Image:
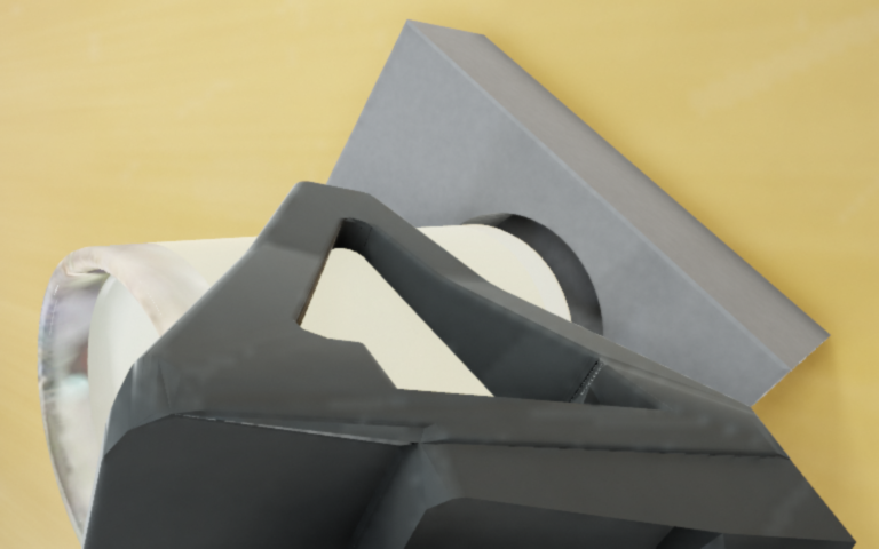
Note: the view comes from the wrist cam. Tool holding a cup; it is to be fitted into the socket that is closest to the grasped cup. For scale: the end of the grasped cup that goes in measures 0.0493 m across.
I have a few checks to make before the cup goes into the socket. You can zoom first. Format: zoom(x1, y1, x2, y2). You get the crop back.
zoom(350, 110, 740, 500)
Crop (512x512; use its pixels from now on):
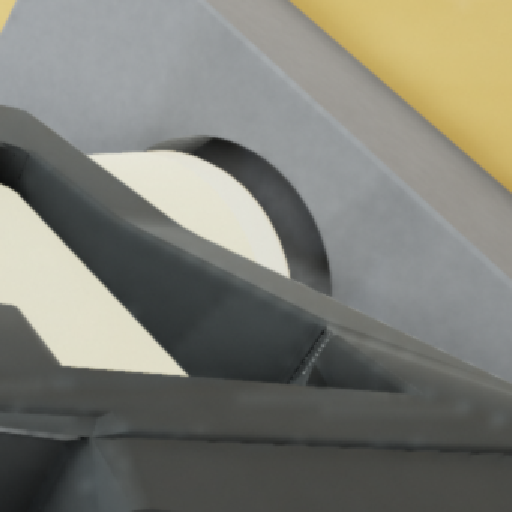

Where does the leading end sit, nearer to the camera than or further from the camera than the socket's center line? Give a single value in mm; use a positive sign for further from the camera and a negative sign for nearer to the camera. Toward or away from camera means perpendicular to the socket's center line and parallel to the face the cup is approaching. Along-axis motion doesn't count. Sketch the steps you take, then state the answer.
Leading end at (181, 285), socket at (200, 279)
Gap along the axis ≈ 2.2 mm
Pushed straight in, it lands at (188, 283)
Its miss has a component of 12.8 px further from the camera
Scale that way ≈ 4.55 px/mm
Offset = 12.8 / 4.55 = 2.8 mm
So: 2.8

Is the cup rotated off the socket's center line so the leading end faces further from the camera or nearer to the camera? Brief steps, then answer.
Leading end at (181, 285)
30 mm back along its center line: (57, 322)
If it were straight, that would be at (64, 322)
The difference has a component of 6.5 px further from the camera
At about 4.65 px/mm, that's 6.5 / 4.65 = 1.4 mm
Its tail end leans asin(1.4 / 30) = 3° that way, so its leading end points nearer to the camera
So: nearer

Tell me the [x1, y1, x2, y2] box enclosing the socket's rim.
[92, 135, 331, 419]

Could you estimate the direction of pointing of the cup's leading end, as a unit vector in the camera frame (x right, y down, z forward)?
[0.67, -0.13, 0.73]

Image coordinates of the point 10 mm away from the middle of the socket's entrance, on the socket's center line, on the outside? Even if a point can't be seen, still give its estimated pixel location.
(166, 290)

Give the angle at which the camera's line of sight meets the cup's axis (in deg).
41°

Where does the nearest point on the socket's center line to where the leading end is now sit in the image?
(193, 281)
